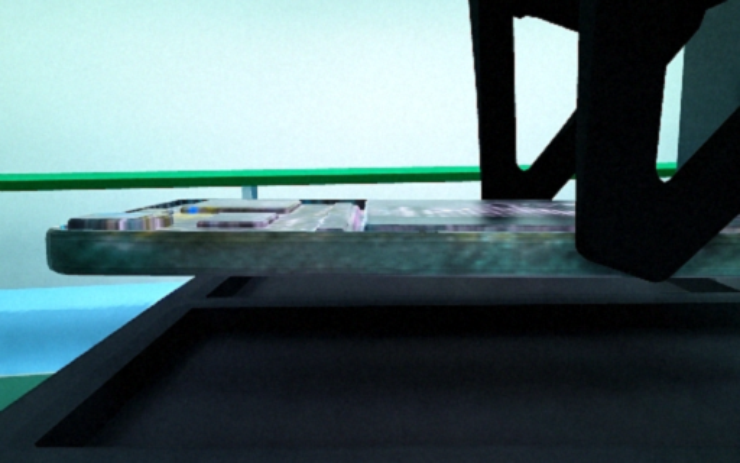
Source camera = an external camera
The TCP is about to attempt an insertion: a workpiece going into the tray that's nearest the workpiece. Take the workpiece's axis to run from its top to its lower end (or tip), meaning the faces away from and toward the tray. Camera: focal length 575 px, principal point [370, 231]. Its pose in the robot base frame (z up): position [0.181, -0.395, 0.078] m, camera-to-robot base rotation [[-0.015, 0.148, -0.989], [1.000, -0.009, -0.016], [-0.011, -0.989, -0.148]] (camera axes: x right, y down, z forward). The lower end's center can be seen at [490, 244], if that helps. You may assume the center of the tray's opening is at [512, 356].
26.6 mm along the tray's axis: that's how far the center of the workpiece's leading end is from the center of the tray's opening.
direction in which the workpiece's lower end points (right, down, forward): [0.00, 0.99, 0.13]
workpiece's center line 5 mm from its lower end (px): [491, 222]

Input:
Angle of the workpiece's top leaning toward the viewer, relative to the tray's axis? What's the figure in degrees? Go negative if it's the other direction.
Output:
-1

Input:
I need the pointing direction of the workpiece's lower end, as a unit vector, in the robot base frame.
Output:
[0.02, -0.02, -1.00]

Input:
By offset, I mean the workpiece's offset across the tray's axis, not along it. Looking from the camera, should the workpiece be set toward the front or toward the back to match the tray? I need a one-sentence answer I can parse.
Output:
It should be set toward the back.

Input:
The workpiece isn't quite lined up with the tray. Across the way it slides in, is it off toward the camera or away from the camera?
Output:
toward
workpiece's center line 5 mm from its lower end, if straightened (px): [491, 222]

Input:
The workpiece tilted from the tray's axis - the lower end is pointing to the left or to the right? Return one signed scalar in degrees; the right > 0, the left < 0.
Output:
-1

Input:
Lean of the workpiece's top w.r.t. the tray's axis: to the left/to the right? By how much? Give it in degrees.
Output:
1 degree right

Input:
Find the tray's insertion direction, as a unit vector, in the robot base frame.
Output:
[0.00, 0.00, -1.00]

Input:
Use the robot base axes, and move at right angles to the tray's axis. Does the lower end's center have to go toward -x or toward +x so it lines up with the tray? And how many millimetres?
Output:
0.5 mm -x
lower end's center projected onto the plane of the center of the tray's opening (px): [488, 357]

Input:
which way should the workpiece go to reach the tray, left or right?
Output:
right

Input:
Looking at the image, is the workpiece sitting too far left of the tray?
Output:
Yes

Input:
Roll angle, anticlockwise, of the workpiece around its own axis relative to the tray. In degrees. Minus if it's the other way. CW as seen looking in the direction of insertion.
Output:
1

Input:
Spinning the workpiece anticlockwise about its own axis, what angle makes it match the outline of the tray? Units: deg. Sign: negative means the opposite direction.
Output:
-1

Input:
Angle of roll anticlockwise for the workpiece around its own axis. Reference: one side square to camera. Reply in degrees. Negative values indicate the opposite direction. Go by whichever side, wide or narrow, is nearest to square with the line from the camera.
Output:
12

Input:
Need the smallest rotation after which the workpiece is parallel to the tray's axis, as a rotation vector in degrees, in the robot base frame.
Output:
[1, 1, 0]
